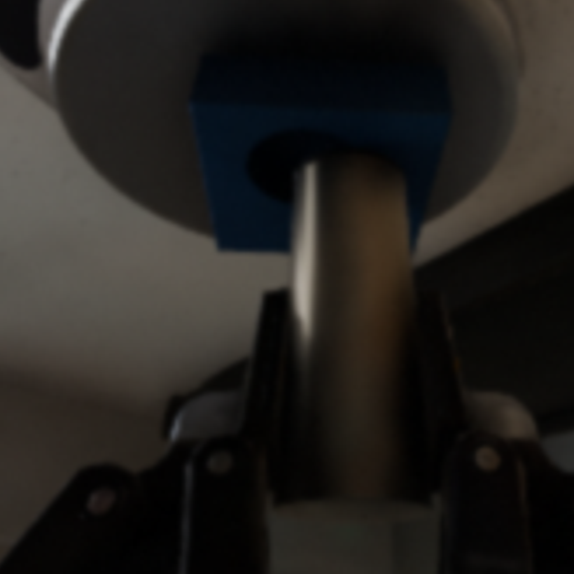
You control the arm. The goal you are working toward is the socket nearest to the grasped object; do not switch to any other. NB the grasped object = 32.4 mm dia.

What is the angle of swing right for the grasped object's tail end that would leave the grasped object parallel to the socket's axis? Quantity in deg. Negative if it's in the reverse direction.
-1
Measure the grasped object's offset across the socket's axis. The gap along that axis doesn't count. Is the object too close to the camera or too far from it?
Too far
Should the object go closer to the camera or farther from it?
Closer
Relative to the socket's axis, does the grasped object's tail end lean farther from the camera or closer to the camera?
farther
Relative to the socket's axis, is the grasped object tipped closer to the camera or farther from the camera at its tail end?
farther
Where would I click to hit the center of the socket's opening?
(306, 170)
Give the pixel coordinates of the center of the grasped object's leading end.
(349, 182)
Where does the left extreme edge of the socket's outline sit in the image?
(246, 168)
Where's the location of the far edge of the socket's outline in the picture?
(306, 206)
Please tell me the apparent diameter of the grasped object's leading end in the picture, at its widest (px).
111 px
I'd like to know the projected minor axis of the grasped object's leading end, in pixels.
67 px
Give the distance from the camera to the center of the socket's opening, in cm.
16.4 cm
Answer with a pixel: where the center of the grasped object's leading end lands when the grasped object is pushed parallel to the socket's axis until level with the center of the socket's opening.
(349, 178)
